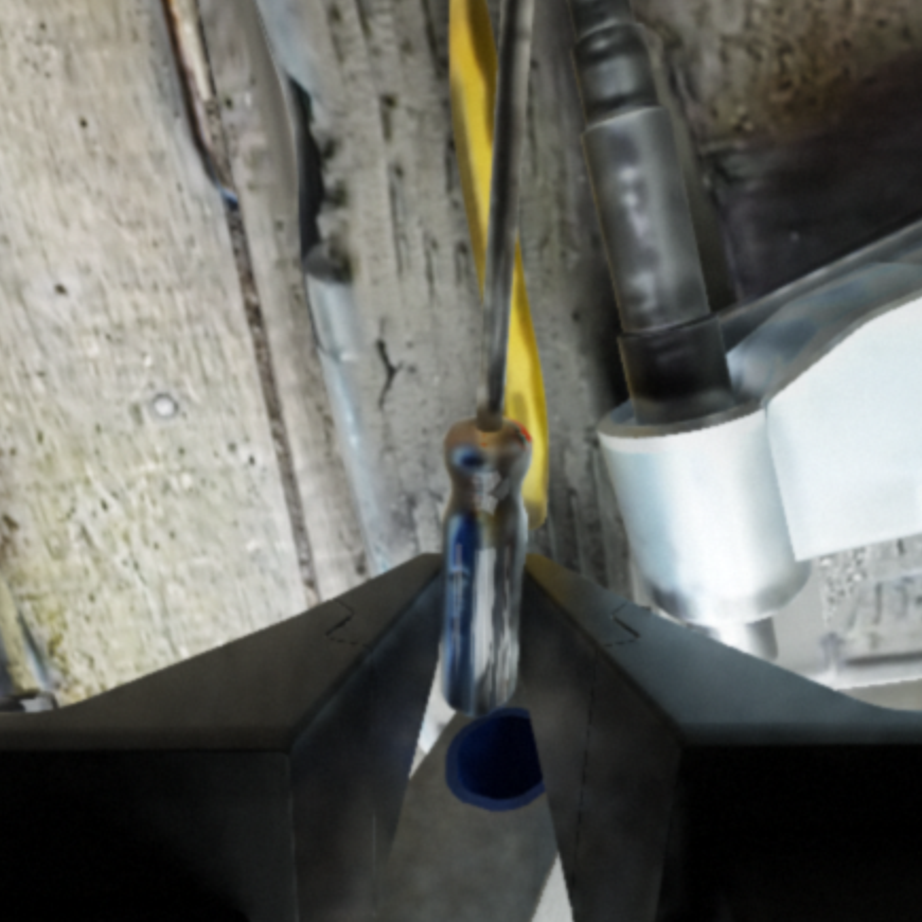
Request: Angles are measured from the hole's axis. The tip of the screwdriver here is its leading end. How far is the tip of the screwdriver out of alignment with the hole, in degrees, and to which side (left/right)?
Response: 9 degrees, left

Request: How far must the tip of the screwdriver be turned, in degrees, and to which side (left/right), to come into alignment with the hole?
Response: 9 degrees, right

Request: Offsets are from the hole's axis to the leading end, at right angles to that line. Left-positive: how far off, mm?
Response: 4.0 mm

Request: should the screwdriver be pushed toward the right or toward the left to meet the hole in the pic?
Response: toward the right

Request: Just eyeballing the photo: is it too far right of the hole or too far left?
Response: It's too far left.

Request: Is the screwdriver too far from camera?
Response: Yes

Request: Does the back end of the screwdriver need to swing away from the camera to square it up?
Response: Yes
